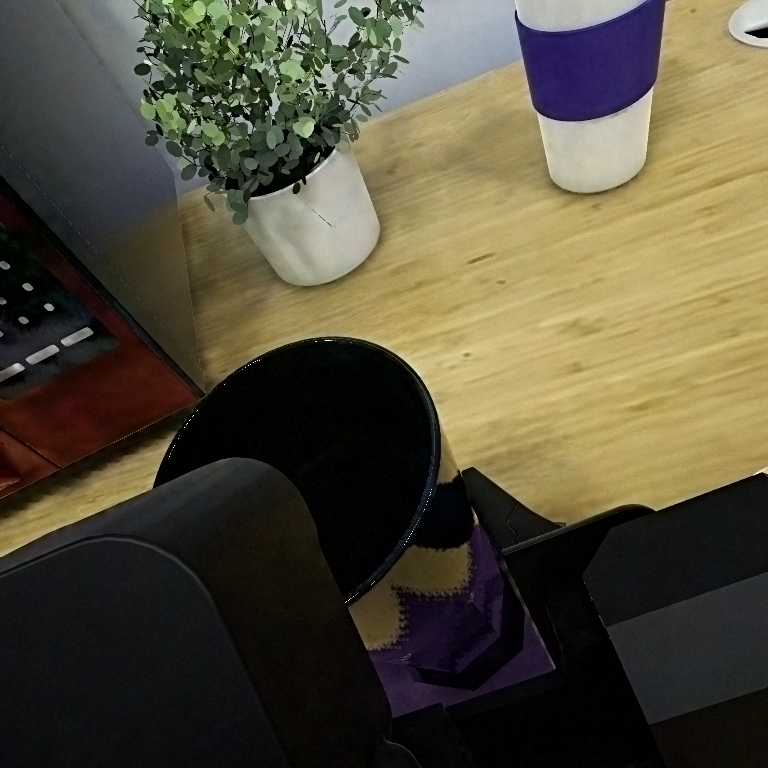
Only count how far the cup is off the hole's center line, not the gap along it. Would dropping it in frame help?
Yes
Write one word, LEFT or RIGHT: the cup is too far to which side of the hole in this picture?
LEFT
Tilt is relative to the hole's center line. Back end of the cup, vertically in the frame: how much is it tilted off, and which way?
2.1°, down
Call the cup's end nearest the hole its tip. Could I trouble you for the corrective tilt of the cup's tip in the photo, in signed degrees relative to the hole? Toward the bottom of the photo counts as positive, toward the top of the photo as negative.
+2.1°
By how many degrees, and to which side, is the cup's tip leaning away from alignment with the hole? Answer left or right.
2.7 degrees, right
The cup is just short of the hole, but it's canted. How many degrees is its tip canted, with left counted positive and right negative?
-2.7°
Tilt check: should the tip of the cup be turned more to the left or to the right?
left
